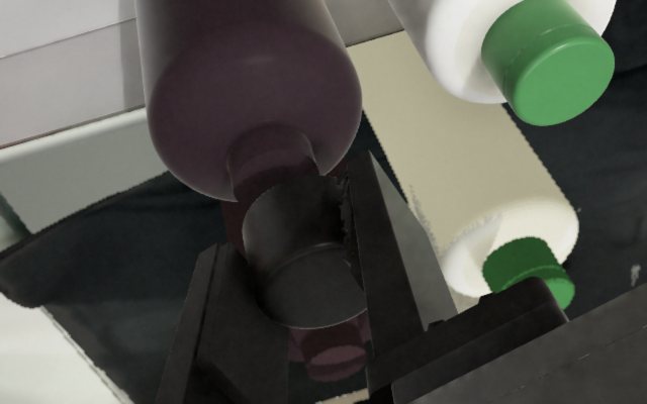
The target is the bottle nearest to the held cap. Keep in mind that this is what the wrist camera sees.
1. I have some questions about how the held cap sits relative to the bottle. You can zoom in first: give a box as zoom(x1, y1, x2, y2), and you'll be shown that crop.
zoom(150, 30, 480, 360)
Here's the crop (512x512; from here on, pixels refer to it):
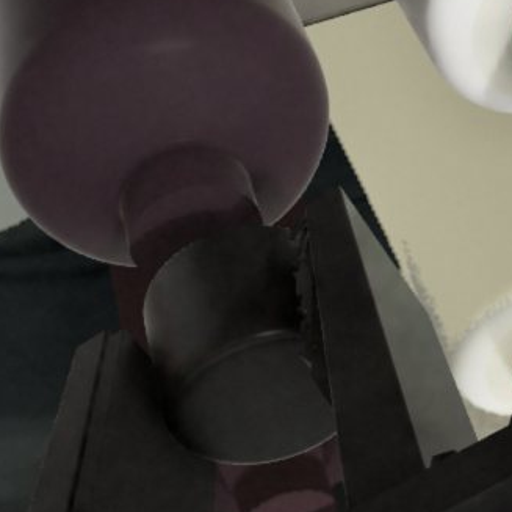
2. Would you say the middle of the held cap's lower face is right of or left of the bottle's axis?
Right
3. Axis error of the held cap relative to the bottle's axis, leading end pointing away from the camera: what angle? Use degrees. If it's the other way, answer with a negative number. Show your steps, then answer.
Leading end at (241, 299)
20 mm back along its center line: (267, 388)
If it were straight, that would be at (269, 390)
The difference has a component of 2.9 px towards the camera
At about 3.72 px/mm, that's 2.9 / 3.72 = 0.8 mm
Its tail end leans asin(0.8 / 20) = 2° that way, so its leading end points away from the camera
So: +2
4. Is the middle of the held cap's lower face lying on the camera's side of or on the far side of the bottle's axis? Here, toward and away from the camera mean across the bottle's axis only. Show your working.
Leading end at (241, 299), bottle at (196, 237)
Gap along the axis ≈ 23.0 mm
Pushed straight on, it lands at (214, 209)
Its miss has a component of 22.2 px towards the camera
Scale that way ≈ 3.8 px/mm
Offset = 22.2 / 3.8 = 5.8 mm
So: Camera's side
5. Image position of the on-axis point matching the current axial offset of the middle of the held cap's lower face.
(221, 327)
